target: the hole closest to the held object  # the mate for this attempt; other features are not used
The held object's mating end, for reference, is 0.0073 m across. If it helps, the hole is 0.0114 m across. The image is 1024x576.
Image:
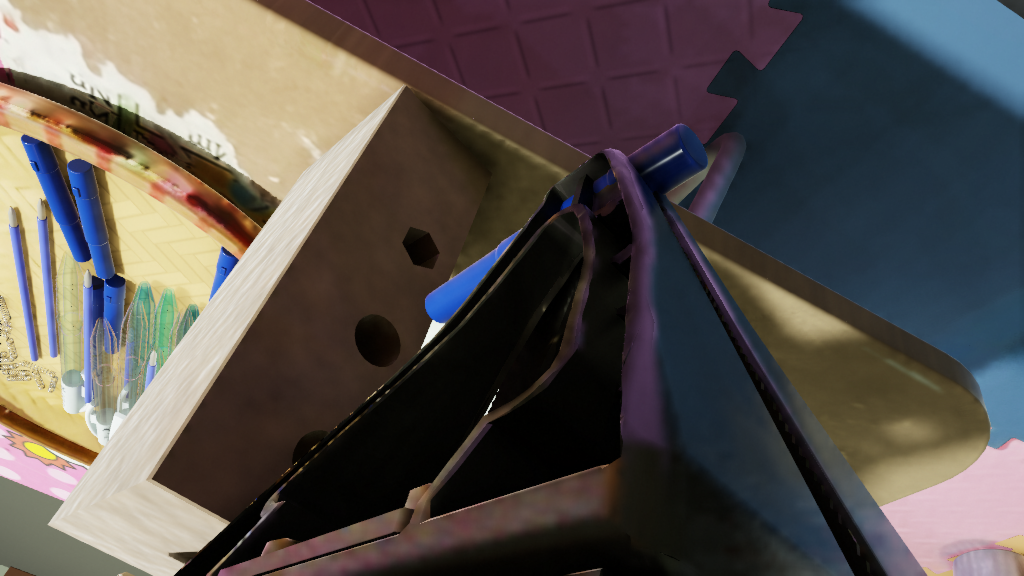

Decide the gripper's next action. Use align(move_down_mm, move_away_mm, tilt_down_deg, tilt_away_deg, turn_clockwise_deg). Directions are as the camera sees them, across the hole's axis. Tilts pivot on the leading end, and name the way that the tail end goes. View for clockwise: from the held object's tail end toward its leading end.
align(0.3, 1.6, 4, 0, 0)
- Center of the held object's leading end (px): (437, 308)
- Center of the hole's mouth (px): (378, 340)
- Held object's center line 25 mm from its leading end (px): (530, 249)
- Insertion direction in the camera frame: [-0.71, 0.35, 0.61]
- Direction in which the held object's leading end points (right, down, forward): [-0.68, 0.41, 0.61]
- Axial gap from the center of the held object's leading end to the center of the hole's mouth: 20.9 mm
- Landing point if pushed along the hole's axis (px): (372, 342)
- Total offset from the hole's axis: 1.7 mm
